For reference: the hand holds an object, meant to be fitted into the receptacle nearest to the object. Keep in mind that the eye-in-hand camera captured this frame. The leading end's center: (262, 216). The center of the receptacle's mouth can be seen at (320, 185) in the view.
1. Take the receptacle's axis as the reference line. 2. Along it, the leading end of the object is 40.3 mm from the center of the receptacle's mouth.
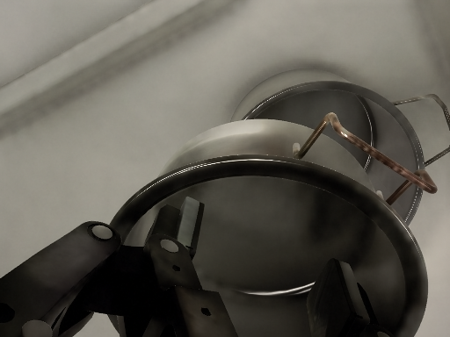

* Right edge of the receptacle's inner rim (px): (416, 156)
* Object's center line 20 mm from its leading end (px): (260, 249)
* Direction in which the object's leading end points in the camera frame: [0.11, -0.50, 0.86]
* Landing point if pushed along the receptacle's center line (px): (257, 180)
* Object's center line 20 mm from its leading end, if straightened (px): (266, 239)
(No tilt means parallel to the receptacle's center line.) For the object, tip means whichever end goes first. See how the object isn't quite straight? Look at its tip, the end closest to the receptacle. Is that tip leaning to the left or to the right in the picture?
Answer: Right
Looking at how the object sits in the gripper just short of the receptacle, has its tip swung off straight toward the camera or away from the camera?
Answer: Its tip has swung 9° toward the camera.
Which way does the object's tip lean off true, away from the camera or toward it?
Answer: Toward
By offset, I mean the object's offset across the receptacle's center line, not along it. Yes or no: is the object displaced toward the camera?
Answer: Yes
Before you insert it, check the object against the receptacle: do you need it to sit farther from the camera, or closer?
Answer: Farther
